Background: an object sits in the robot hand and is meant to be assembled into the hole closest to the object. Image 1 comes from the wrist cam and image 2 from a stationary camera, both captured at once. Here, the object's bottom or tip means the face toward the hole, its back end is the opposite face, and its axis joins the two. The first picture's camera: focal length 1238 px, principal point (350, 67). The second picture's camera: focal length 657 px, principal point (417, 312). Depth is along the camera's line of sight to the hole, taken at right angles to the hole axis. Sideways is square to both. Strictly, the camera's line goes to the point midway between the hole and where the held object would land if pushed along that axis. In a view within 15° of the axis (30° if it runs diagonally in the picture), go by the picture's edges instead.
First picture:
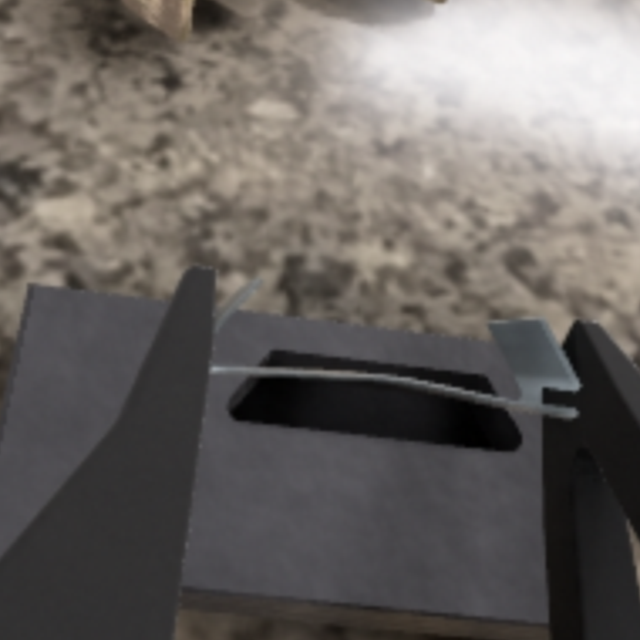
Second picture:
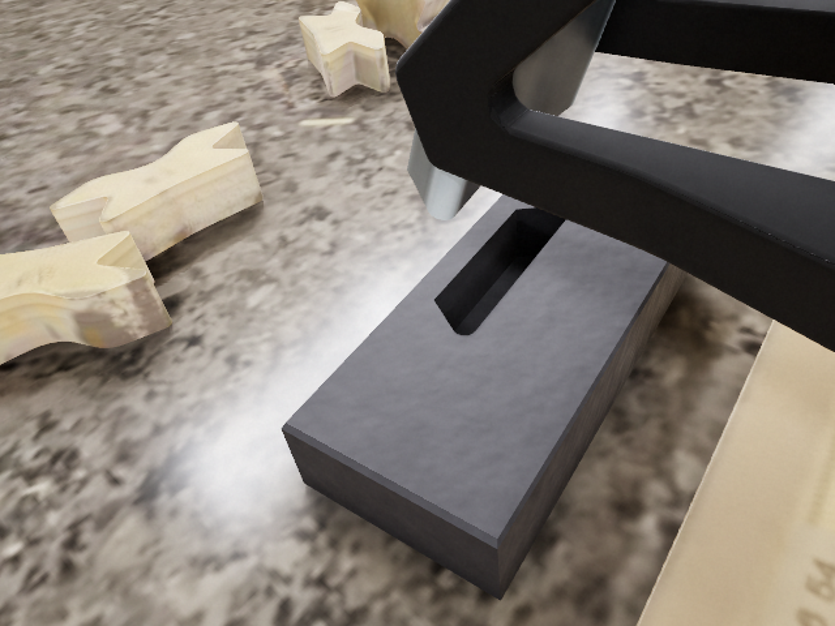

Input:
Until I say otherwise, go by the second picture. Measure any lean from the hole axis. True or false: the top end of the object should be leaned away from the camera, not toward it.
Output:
True

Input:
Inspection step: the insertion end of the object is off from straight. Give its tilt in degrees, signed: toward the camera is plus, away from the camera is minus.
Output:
-7°

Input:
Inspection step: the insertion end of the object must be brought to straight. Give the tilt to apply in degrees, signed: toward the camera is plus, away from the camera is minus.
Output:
7°

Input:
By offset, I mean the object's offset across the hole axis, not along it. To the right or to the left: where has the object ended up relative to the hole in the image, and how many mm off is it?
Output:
To the left, 1 mm

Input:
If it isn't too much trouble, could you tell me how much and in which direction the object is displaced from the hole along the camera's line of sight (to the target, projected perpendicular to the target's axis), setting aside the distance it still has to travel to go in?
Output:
9 mm toward the camera

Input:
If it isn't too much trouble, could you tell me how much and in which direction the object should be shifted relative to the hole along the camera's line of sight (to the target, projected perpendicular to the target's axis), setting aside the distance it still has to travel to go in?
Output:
9 mm away from the camera

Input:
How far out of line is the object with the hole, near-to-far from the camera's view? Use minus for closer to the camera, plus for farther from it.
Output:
-9 mm

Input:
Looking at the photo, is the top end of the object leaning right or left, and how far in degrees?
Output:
Right, 17°

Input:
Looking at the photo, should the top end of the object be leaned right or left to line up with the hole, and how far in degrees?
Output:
Left, 17°
